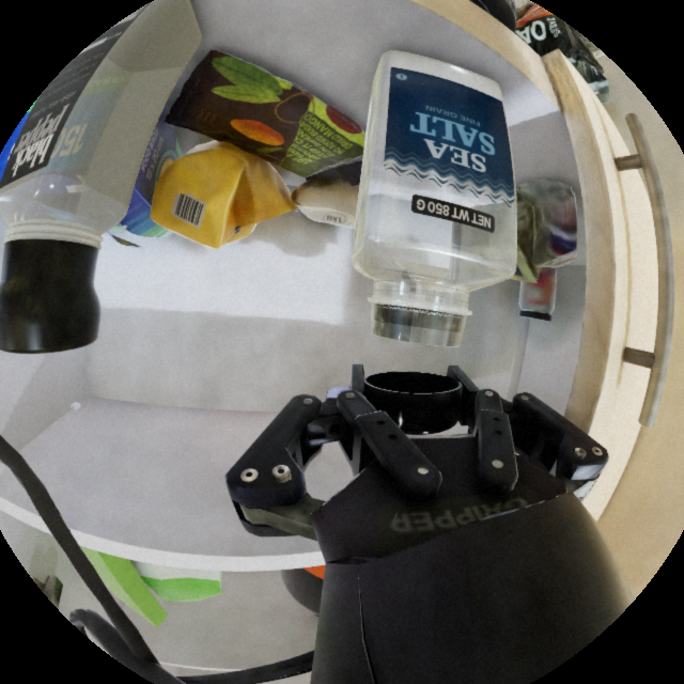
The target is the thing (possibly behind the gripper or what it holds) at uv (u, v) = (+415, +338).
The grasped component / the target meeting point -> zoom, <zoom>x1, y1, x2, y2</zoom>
<zoom>310, 300, 500, 490</zoom>
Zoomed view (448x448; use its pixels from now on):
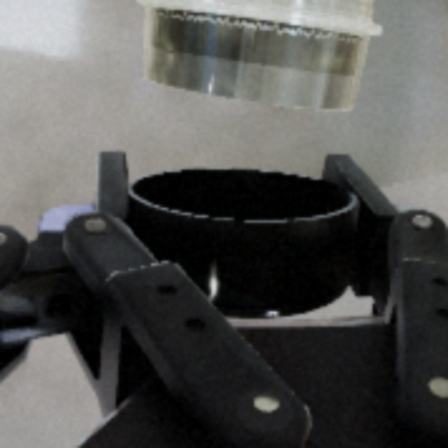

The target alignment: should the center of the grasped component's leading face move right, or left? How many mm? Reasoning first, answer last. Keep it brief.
Leading end at [242, 190], target at [248, 91]
Gap along the axis ≈ 22.8 mm
Pushed straight on, it lands at [257, 92]
Its miss has a component of 9.8 px right
Scale that way ≈ 4.39 px/mm
Offset = 9.8 / 4.39 = 2.2 mm
Answer: 2.2 mm left

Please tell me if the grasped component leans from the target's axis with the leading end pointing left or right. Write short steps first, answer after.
Leading end at [242, 190]
20 mm back along its center line: [236, 272]
If it were straight, that would be at [227, 270]
The difference has a component of 8.9 px right
At about 4.15 px/mm, that's 8.9 / 4.15 = 2.1 mm
Its back end leans asin(2.1 / 20) = 6° that way, so its leading end points left
Answer: Left

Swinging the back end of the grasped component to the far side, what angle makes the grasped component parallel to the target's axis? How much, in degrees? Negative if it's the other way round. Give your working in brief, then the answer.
Leading end at [242, 190]
20 mm back along its center line: [236, 272]
If it were straight, that would be at [227, 270]
The difference has a component of 0.5 px to the near side
At about 1.49 px/mm, that's 0.5 / 1.49 = 0.3 mm
Its back end leans asin(0.3 / 20) = 1° that way, so its leading end points to the far side
Answer: 1
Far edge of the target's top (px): [249, 83]
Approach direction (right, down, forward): [0.11, -0.98, -0.13]
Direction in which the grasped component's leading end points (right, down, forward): [0.02, -1.00, -0.08]
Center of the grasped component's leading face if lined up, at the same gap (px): [232, 189]
